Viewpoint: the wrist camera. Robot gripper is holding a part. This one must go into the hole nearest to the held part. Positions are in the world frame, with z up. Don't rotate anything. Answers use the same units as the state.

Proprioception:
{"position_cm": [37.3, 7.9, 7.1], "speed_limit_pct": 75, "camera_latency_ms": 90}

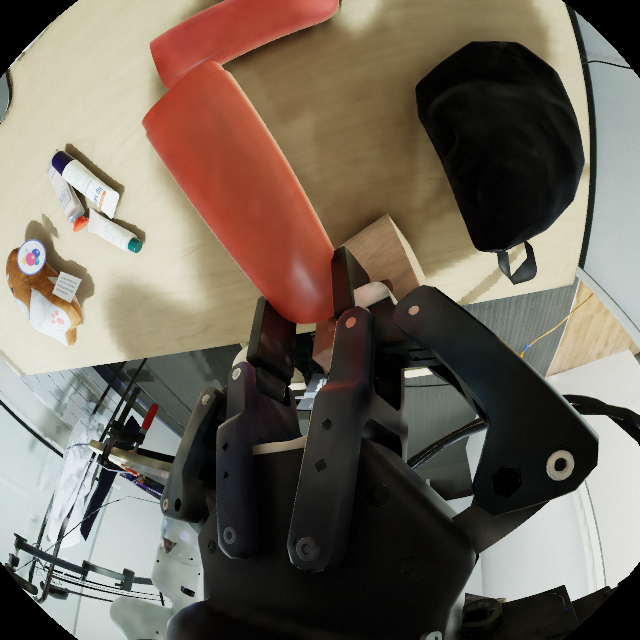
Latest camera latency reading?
90 ms
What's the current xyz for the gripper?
[37.3, 7.9, 7.1]
